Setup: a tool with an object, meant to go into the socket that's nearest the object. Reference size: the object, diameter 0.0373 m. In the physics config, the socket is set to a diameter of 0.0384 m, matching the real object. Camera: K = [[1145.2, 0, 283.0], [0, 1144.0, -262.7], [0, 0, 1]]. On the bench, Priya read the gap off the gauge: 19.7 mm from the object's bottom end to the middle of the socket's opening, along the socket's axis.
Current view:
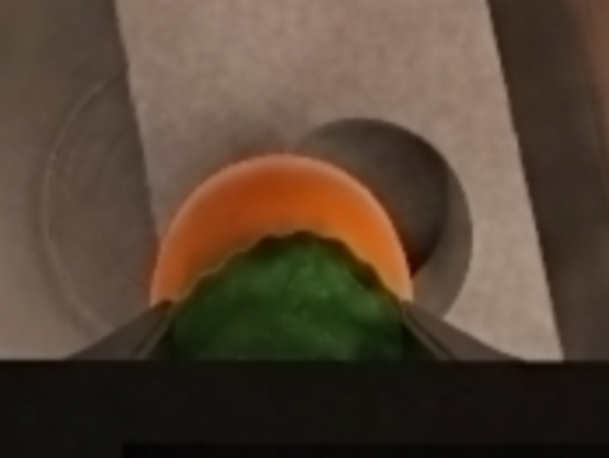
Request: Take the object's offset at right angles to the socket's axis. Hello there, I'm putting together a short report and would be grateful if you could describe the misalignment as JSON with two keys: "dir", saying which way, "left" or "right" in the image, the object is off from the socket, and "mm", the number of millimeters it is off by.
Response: {"dir": "left", "mm": 13}
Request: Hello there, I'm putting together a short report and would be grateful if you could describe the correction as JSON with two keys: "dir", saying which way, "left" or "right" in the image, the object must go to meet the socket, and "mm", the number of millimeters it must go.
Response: {"dir": "right", "mm": 13}
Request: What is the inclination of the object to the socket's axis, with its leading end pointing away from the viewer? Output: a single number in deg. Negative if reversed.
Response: 3.2
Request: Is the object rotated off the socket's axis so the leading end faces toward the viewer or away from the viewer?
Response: Away
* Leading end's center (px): (281, 279)
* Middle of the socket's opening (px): (359, 235)
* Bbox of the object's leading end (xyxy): [160, 154, 403, 411]
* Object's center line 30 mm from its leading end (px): (281, 347)
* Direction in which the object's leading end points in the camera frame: [0.00, 0.18, 0.98]
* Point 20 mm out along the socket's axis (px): (370, 276)
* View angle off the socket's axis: 17.0°
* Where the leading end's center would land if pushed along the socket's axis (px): (280, 238)
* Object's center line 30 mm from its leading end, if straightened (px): (284, 361)
